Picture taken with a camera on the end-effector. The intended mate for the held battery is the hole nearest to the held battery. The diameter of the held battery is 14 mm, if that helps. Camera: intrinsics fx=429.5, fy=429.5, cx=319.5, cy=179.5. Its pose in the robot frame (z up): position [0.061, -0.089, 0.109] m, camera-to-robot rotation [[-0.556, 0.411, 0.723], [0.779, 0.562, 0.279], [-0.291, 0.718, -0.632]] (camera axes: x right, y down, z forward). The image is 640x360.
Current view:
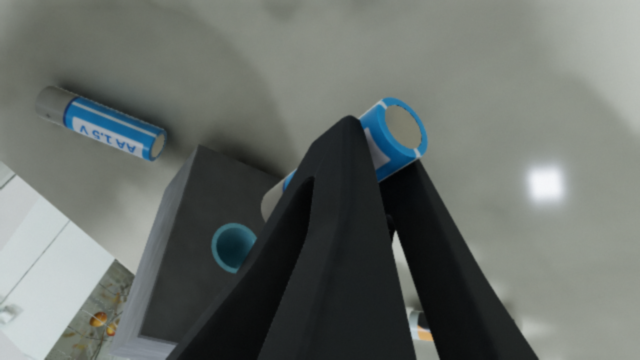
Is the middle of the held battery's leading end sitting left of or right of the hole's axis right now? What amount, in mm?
2.0 mm left

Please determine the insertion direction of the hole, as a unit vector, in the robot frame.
[1.00, 0.00, 0.00]

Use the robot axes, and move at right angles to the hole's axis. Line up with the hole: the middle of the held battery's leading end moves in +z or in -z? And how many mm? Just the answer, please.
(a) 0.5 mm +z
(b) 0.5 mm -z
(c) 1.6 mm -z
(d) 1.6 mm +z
c

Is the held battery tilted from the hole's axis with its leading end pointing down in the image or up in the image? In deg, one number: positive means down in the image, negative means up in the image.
0

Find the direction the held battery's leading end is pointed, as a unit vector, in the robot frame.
[1.00, -0.01, 0.00]

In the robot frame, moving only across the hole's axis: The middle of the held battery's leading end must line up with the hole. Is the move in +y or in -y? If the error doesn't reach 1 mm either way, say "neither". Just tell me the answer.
+y

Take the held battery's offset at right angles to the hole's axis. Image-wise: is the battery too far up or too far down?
Too far down

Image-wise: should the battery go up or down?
Up
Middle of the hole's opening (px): (236, 247)
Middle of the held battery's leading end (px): (280, 213)
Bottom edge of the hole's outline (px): (234, 268)
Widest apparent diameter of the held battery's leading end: 48 px
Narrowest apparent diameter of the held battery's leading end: 39 px
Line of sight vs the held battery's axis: 37 deg
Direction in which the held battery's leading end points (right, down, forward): [-0.56, 0.41, 0.72]
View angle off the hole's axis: 30 deg
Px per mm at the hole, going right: 2.7
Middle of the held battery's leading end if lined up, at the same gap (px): (286, 212)
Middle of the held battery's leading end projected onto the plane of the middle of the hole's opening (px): (231, 249)
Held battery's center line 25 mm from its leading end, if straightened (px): (330, 176)
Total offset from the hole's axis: 2.2 mm
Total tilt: 0 deg
